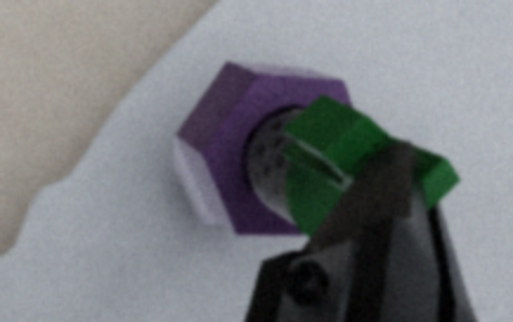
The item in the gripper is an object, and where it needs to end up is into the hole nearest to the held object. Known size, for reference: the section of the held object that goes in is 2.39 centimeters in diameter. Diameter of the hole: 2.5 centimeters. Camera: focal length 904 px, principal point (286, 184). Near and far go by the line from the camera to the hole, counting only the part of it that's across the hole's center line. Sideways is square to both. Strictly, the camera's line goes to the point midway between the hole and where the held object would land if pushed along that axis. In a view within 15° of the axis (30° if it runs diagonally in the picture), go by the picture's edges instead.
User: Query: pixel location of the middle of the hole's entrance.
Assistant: (291, 158)

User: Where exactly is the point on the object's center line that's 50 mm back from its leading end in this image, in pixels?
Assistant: (405, 219)

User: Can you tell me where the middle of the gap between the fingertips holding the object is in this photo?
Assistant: (402, 147)

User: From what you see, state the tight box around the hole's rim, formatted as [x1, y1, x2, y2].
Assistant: [240, 104, 339, 211]

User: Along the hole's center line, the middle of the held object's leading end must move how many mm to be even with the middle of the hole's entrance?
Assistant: 2.1 mm

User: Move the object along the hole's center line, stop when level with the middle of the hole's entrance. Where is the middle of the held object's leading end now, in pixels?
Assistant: (284, 154)

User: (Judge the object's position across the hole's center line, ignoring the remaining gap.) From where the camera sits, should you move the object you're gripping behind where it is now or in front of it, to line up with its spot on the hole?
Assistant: Behind
